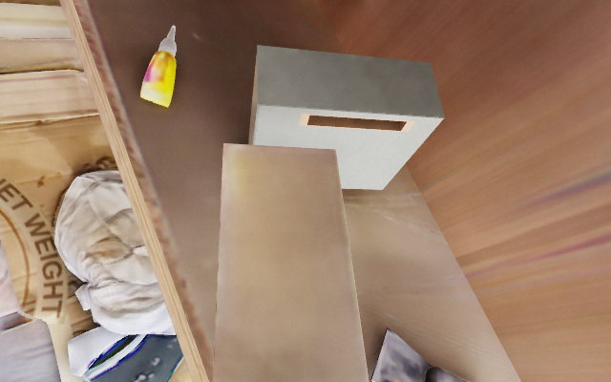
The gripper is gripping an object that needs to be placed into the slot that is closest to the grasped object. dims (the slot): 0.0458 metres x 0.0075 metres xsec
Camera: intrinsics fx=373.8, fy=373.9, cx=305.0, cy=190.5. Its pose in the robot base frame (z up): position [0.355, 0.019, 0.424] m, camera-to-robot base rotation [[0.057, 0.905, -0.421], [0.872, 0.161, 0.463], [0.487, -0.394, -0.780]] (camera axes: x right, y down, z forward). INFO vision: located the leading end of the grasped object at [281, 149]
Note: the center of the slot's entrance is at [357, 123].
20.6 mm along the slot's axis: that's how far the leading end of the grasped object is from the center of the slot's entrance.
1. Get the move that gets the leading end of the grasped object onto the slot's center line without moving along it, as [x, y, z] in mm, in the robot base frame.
[0.0, 37.2, 4.5]
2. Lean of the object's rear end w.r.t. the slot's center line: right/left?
right
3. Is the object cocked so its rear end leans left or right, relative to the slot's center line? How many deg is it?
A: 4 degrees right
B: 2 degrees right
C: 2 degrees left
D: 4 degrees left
B
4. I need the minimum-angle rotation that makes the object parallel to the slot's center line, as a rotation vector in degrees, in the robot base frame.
[0, 5, 2]
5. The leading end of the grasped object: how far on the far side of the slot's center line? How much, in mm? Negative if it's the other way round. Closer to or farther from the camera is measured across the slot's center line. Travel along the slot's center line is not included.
-17
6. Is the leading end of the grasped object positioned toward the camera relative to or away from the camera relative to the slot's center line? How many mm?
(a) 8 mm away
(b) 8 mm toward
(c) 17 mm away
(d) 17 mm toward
d
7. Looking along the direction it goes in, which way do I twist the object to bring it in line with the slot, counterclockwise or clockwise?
Twist it 3° counterclockwise.
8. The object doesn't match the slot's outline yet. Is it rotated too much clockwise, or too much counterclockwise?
It's rotated too much clockwise.
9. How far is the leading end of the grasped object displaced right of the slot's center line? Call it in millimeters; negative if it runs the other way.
-33
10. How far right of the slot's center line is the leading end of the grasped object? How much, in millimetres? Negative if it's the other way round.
-33
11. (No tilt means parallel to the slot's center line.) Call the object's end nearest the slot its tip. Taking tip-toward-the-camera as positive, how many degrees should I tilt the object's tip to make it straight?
5 degrees
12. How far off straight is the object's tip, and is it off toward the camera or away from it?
5°, away from the camera
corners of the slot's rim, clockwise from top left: [309, 115], [407, 121], [400, 131], [306, 125]
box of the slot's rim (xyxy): [306, 115, 407, 131]
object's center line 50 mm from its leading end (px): [287, 271]
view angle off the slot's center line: 56 degrees
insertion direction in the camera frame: [-0.06, -0.91, 0.42]
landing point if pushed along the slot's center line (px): [279, 107]
